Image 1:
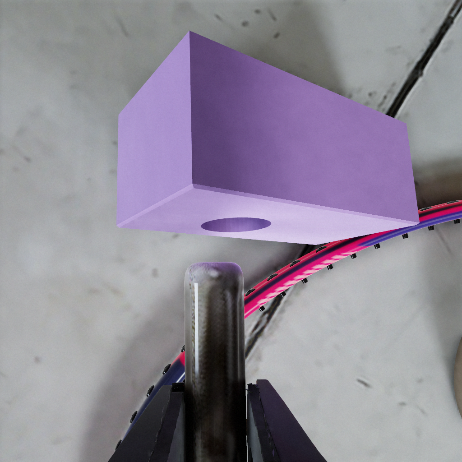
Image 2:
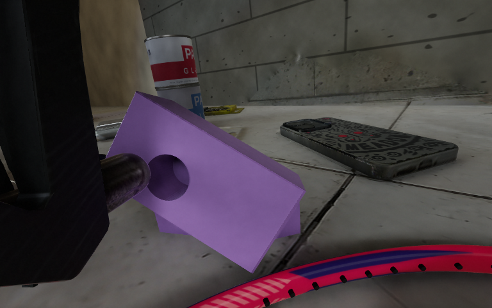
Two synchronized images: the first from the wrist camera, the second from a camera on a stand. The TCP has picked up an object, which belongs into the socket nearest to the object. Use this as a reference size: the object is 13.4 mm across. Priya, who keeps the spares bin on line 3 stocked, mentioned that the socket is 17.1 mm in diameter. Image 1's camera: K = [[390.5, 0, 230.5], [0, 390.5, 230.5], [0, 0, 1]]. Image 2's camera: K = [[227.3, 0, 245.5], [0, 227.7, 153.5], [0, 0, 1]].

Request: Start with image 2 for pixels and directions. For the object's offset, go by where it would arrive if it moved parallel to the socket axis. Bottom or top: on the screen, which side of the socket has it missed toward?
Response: top
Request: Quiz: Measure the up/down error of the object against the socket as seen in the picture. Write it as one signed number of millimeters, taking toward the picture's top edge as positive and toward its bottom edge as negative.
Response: +6.0 mm
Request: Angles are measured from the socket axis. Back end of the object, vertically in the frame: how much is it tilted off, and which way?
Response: 6.5°, down
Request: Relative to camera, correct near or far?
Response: Near
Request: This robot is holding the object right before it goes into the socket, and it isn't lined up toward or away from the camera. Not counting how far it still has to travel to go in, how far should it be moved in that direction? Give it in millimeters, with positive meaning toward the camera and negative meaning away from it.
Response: +4.1 mm
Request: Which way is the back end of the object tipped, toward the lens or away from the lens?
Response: Away from the lens
